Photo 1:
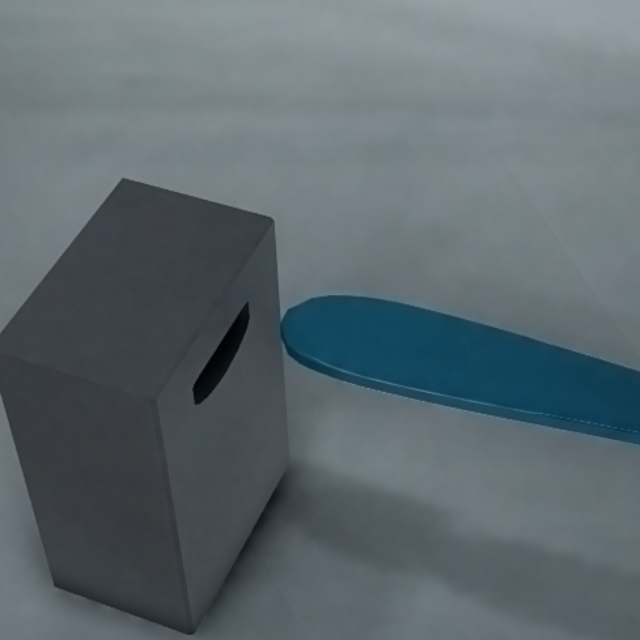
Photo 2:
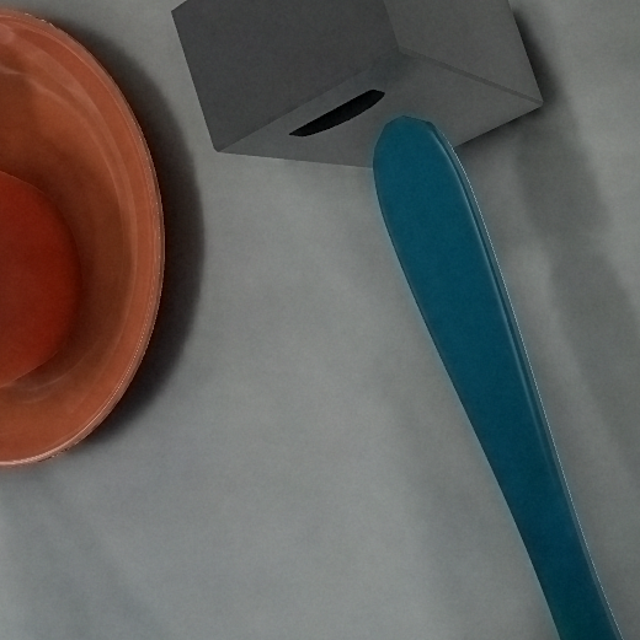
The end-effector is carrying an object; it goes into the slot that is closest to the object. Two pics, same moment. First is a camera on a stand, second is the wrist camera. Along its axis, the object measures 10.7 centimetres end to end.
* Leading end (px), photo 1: (284, 322)
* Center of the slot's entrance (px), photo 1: (222, 358)
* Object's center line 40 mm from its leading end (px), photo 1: (625, 419)
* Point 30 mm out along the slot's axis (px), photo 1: (475, 433)
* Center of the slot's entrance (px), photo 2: (341, 115)
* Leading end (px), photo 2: (397, 121)
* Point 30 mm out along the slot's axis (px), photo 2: (411, 331)
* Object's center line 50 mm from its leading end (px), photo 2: (545, 490)
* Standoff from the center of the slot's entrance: 4.2 mm
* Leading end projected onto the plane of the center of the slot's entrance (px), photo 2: (387, 90)
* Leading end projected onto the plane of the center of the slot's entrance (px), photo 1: (251, 313)
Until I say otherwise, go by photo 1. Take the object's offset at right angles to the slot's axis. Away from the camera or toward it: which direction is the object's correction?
Toward the camera.
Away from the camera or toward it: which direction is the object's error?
Away from the camera.
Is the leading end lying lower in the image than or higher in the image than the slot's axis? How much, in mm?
Higher, 5.9 mm
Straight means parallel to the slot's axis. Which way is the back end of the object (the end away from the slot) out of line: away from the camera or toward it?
Away from the camera
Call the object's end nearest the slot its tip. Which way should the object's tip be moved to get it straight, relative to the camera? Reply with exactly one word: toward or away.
away
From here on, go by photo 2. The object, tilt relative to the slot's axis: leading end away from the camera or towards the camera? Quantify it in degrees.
Towards, 0.9°
